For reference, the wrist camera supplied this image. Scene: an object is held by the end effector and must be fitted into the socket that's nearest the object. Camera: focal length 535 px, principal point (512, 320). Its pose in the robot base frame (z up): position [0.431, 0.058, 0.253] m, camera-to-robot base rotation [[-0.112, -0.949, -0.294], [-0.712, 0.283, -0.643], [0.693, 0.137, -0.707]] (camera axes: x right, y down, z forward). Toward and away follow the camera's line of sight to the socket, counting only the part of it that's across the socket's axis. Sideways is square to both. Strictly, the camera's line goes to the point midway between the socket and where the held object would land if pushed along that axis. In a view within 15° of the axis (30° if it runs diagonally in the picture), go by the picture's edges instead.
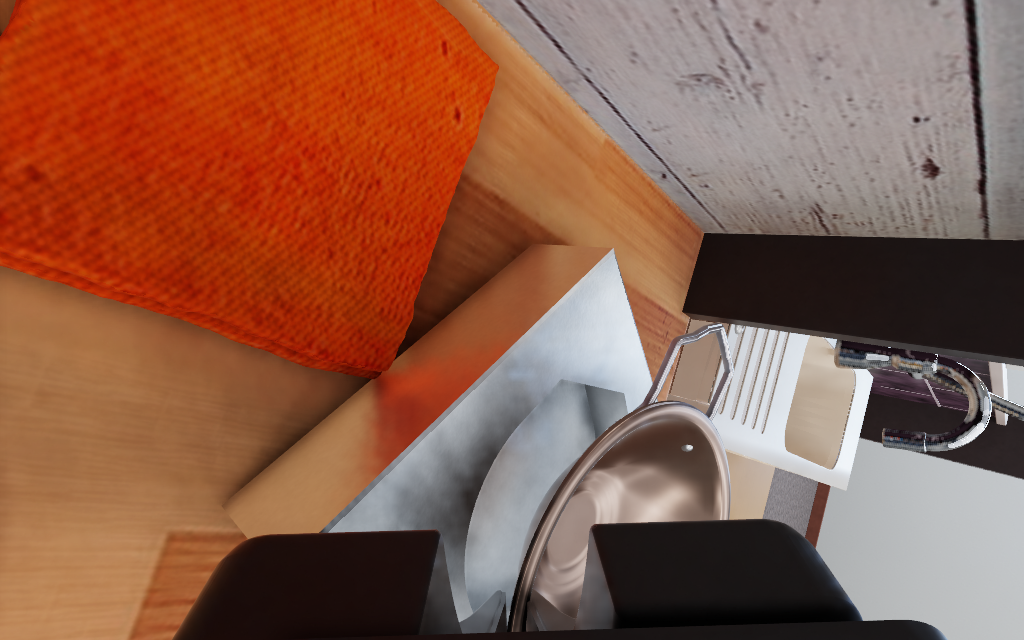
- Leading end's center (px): (570, 529)
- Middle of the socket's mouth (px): (562, 510)
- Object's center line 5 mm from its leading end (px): (581, 535)
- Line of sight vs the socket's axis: 56°
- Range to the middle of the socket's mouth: 19.5 cm
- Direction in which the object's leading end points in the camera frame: [-0.64, -0.12, 0.75]
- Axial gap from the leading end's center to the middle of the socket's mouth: 3.4 mm
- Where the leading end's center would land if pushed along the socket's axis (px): (562, 525)
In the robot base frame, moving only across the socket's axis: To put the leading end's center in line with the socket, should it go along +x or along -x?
+x
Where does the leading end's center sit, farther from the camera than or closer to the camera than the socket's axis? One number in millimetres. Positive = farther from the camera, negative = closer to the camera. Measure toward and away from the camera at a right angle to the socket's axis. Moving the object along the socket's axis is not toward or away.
3.6
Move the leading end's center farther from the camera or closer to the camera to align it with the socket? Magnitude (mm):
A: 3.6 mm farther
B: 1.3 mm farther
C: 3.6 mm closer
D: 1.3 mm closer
C
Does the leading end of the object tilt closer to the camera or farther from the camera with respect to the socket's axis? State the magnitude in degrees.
4° farther
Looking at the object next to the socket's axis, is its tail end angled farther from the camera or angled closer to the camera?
Closer
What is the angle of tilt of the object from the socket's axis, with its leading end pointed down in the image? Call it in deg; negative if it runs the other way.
-1
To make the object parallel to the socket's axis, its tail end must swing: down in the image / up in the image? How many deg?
1° up
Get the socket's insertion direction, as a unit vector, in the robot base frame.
[0.00, 0.00, -1.00]
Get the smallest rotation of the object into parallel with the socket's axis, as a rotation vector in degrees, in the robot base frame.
[3, -2, 0]
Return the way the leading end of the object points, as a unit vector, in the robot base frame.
[-0.03, -0.06, -1.00]
